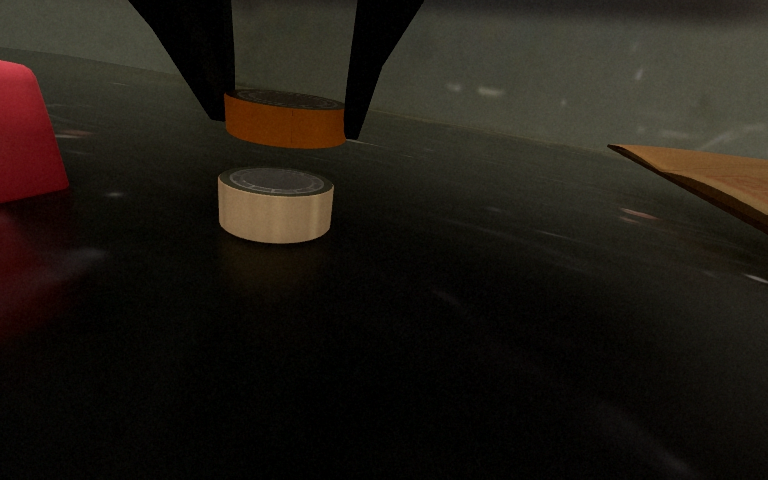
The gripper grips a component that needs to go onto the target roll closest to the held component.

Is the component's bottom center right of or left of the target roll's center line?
Right

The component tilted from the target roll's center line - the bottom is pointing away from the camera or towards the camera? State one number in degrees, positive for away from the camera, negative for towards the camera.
+3.7

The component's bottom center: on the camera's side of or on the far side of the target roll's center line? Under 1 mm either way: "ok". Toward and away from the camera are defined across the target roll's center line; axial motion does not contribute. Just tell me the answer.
Far side

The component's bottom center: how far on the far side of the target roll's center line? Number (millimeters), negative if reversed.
+2.6

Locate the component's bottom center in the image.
(288, 133)

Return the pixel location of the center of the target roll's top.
(278, 179)

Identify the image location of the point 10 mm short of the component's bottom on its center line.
(289, 105)

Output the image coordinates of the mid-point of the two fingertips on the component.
(288, 121)

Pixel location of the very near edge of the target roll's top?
(277, 196)

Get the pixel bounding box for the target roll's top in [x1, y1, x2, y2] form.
[218, 166, 334, 197]

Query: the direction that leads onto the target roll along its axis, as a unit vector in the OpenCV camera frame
[-0.15, 0.91, 0.39]

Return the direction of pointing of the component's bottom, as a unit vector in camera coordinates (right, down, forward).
[-0.14, 0.88, 0.45]

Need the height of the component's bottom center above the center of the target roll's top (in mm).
17.1

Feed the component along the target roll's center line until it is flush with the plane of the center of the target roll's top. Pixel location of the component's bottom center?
(286, 178)

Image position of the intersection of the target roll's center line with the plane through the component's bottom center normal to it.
(280, 133)

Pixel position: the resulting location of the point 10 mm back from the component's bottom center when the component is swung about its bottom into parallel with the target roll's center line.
(289, 105)
